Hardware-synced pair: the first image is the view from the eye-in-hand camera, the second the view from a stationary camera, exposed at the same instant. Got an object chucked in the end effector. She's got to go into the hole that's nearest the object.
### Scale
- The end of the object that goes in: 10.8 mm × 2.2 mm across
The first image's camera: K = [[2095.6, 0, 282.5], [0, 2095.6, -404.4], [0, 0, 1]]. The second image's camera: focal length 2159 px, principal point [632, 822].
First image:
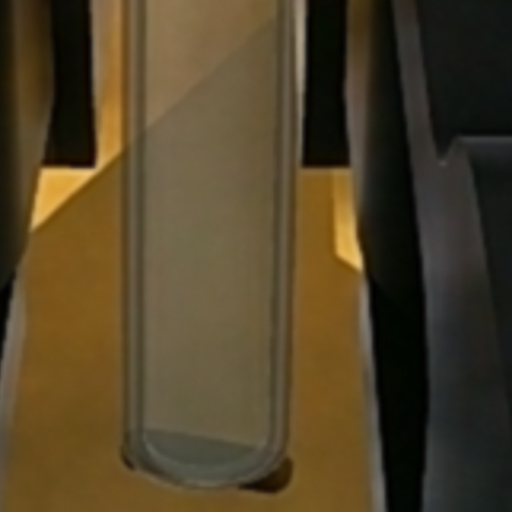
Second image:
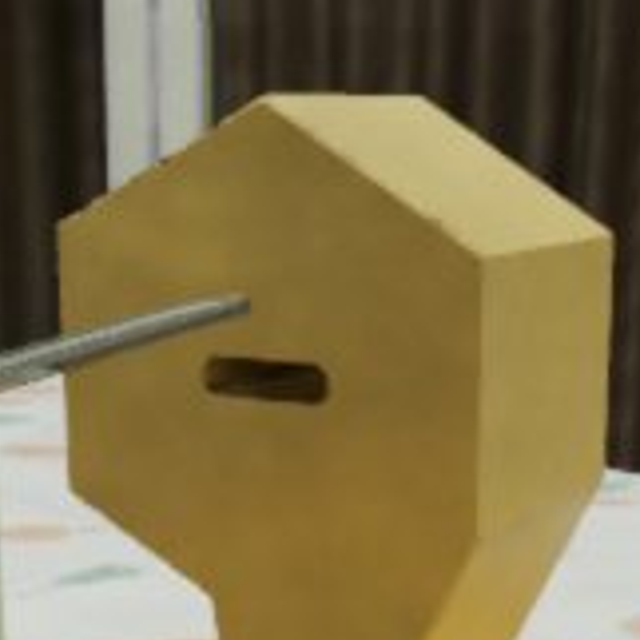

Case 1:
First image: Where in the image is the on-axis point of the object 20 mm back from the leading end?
[208, 256]
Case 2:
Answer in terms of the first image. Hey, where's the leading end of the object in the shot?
[206, 486]
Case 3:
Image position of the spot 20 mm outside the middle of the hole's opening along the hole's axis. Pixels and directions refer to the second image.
[151, 409]
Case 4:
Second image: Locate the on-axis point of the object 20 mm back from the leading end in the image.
[96, 349]
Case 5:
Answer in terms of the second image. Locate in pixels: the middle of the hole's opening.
[265, 380]
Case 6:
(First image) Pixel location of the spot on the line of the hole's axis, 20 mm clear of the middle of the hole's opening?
[210, 259]
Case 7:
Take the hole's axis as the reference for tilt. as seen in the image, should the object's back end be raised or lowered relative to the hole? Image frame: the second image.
it should be raised.
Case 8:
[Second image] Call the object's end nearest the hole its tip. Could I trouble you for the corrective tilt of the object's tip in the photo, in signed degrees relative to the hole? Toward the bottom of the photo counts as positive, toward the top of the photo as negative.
+4°
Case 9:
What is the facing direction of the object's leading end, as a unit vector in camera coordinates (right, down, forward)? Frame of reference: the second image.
[0.29, -0.37, 0.88]
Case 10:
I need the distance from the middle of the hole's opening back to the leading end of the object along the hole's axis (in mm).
6.5 mm
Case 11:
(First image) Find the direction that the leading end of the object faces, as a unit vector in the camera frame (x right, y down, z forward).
[-0.02, 0.89, 0.45]
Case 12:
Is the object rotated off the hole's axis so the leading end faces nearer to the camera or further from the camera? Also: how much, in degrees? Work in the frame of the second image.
0 degrees
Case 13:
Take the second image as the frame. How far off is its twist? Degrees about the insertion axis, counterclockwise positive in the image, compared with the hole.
+12
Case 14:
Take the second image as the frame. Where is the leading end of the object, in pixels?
[215, 307]
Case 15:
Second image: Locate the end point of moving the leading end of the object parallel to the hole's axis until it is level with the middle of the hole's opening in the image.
[250, 301]
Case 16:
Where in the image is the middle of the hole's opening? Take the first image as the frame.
[206, 459]
